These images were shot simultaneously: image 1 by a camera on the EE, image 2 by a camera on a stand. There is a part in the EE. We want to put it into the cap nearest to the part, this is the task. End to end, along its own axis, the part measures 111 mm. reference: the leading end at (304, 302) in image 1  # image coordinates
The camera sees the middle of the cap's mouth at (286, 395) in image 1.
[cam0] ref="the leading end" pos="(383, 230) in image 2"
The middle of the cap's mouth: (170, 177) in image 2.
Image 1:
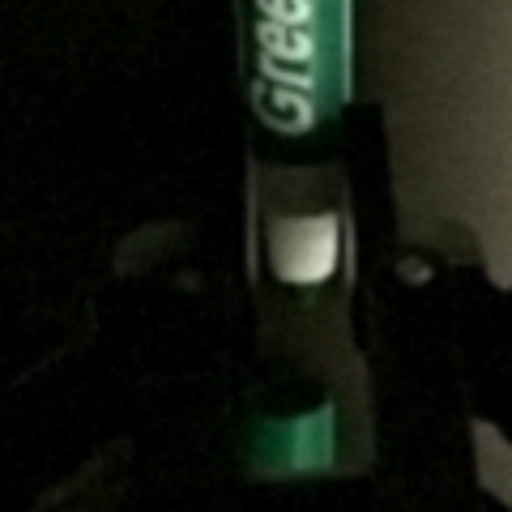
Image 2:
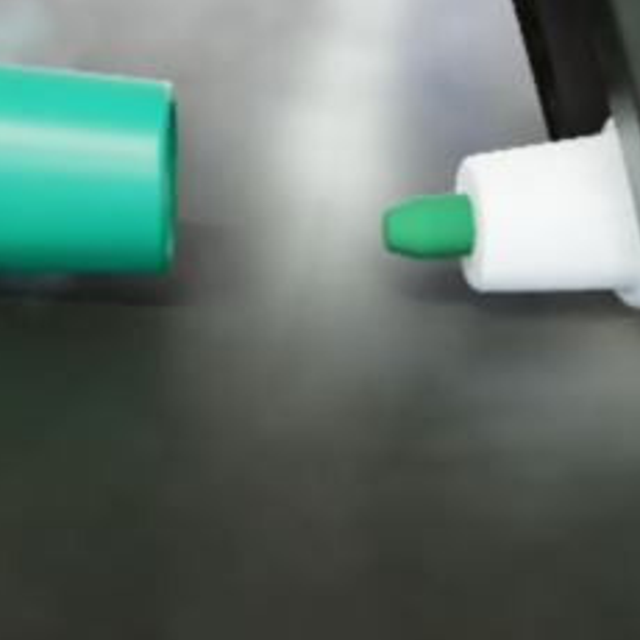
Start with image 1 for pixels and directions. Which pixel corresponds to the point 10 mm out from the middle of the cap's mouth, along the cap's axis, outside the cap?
(285, 347)
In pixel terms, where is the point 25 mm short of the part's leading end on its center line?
(299, 175)
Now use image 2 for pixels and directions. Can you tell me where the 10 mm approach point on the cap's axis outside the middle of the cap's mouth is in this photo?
(291, 181)
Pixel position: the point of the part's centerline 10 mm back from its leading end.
(503, 221)
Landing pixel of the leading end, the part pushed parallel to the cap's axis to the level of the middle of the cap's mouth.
(166, 225)
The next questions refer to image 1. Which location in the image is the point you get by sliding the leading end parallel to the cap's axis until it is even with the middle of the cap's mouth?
(305, 386)
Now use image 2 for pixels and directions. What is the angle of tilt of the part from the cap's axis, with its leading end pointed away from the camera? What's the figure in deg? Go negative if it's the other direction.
0
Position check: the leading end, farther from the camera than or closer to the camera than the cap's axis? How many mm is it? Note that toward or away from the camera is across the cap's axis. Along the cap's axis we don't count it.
2.6 mm closer
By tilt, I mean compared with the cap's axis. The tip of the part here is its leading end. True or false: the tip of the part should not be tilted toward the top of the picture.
False
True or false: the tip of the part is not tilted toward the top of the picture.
True
